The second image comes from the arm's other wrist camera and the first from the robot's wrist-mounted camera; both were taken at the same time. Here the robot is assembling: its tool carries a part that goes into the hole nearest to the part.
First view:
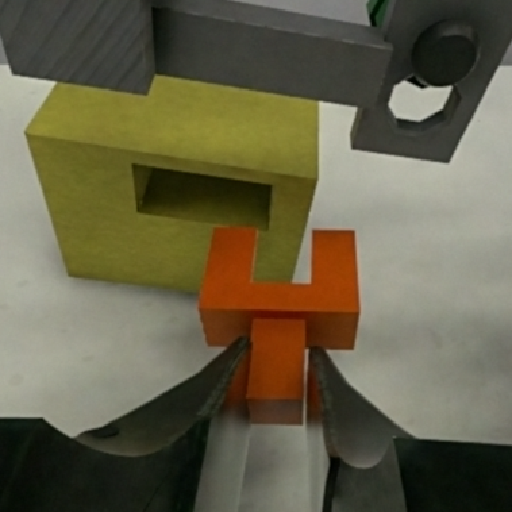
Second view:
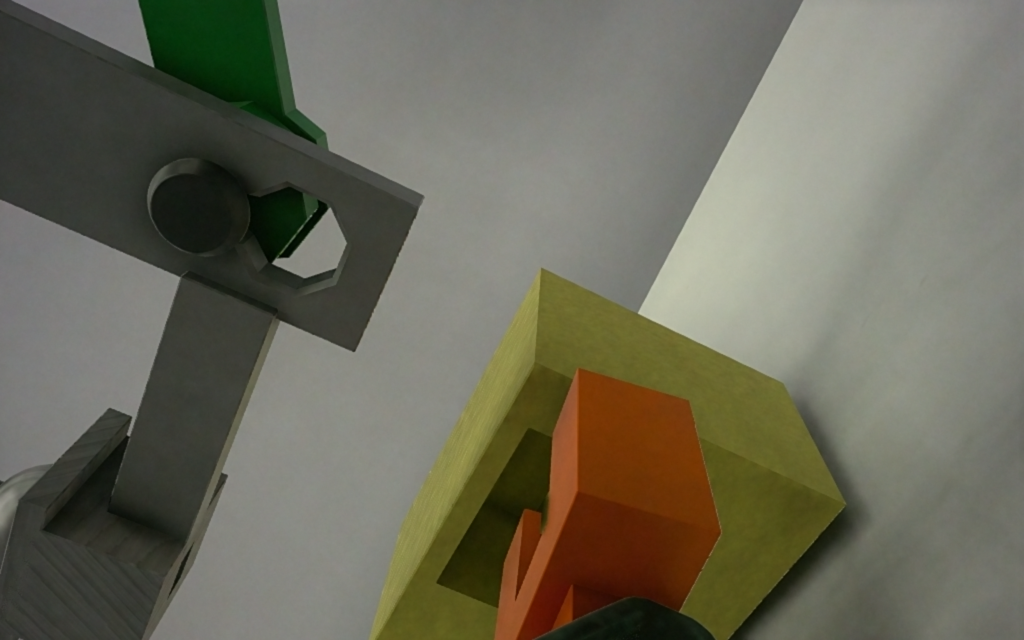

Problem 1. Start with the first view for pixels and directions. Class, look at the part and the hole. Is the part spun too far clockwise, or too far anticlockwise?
anticlockwise
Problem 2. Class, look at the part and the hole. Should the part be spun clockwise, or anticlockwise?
clockwise
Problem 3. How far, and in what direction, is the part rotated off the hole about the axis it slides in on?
10 degrees counterclockwise
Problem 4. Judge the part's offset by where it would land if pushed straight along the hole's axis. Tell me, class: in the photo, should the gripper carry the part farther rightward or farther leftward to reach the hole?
It should carry it farther leftward.
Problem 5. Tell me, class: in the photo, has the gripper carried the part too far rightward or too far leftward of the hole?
It has carried it too far rightward.
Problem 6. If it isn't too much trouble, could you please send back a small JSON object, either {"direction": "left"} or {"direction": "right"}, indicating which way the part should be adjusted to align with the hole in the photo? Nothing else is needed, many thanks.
{"direction": "left"}
